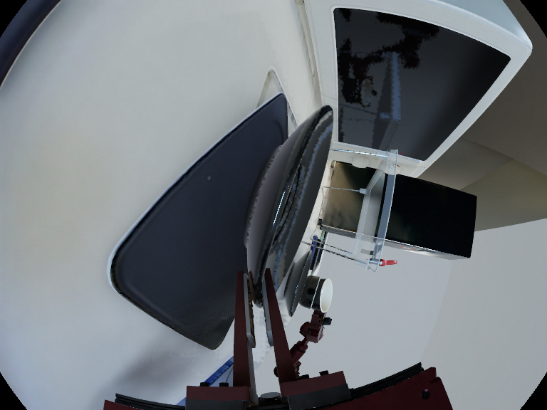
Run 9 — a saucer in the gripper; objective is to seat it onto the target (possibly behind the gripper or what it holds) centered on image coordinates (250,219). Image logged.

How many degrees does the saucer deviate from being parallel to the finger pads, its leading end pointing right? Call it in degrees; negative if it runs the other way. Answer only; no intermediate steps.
-59
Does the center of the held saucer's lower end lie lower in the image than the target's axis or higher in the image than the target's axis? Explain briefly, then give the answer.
Leading end at (269, 198), target at (250, 219)
Gap along the axis ≈ 11.2 mm
Pushed straight on, it lands at (256, 195)
Its miss has a component of 25.1 px up in the image
Scale that way ≈ 1.28 px/mm
Offset = 25.1 / 1.28 = 19.6 mm
So: higher
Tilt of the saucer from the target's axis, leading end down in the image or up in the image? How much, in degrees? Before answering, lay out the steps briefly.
Leading end at (269, 198)
20 mm back along its center line: (294, 206)
If it were straight, that would be at (294, 204)
The difference has a component of 2.8 px down in the image
At about 1.34 px/mm, that's 2.8 / 1.34 = 2.1 mm
Its tail end leans asin(2.1 / 20) = 6° that way, so its leading end points up in the image
So: up, 6°
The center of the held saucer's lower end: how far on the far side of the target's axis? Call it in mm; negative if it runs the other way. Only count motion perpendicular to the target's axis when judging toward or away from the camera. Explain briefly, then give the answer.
Leading end at (269, 198), target at (250, 219)
Gap along the axis ≈ 11.2 mm
Pushed straight on, it lands at (256, 195)
Its miss has a component of 0.8 px farther from the camera
Scale that way ≈ 0.48 px/mm
Offset = 0.8 / 0.48 = 1.7 mm
So: 1.7
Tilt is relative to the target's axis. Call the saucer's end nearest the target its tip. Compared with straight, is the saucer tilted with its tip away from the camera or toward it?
It's tilted with its tip toward the camera.
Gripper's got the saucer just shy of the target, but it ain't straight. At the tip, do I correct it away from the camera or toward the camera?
Away
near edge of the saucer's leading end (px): (251, 190)
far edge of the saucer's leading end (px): (281, 203)
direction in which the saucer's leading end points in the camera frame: [-0.91, -0.32, 0.25]
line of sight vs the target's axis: 68°
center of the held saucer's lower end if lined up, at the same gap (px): (263, 223)
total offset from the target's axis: 19.6 mm
